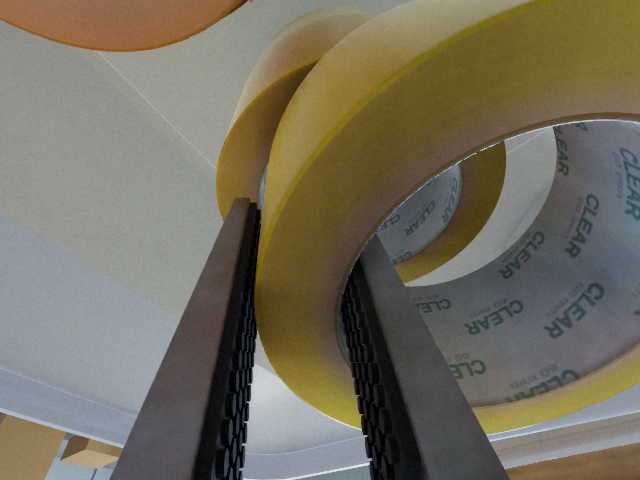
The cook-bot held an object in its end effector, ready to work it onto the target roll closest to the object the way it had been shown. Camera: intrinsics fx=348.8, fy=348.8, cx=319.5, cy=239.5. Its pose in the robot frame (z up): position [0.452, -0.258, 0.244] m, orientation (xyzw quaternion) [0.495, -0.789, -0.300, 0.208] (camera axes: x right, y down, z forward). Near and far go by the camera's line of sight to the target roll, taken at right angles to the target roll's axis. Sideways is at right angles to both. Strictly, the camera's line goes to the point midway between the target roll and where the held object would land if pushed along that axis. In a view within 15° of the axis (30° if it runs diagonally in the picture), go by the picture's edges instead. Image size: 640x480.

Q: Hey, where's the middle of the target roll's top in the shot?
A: (359, 205)

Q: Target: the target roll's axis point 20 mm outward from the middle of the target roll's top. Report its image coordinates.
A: (365, 237)

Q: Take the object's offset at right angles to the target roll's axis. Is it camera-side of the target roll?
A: Yes.

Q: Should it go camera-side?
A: No.

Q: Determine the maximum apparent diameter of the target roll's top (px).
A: 294 px

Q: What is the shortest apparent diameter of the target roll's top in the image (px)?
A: 237 px

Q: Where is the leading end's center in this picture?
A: (431, 190)

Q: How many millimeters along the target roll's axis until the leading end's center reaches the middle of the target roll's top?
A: 11 mm

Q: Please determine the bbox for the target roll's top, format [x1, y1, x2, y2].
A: [216, 52, 506, 293]

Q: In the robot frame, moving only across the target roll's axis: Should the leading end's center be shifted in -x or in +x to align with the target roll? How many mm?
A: -x, 3 mm

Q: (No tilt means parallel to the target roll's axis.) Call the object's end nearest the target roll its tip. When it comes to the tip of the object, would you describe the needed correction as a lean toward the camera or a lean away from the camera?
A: Toward

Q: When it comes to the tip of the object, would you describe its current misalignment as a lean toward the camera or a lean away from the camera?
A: Away

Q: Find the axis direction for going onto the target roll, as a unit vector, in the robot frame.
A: [0.00, 0.00, -1.00]

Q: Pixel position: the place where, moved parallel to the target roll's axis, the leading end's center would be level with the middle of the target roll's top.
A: (423, 174)

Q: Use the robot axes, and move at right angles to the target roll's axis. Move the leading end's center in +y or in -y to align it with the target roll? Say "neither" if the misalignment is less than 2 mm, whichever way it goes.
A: +y

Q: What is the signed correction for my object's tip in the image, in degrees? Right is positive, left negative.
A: 5.8°

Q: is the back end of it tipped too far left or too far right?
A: right

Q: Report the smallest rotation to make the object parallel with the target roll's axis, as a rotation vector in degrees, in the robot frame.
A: [-6, -7, 0]

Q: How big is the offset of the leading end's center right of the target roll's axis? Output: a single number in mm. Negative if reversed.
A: 28

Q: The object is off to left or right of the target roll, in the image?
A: Right

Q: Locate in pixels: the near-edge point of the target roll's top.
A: (303, 65)
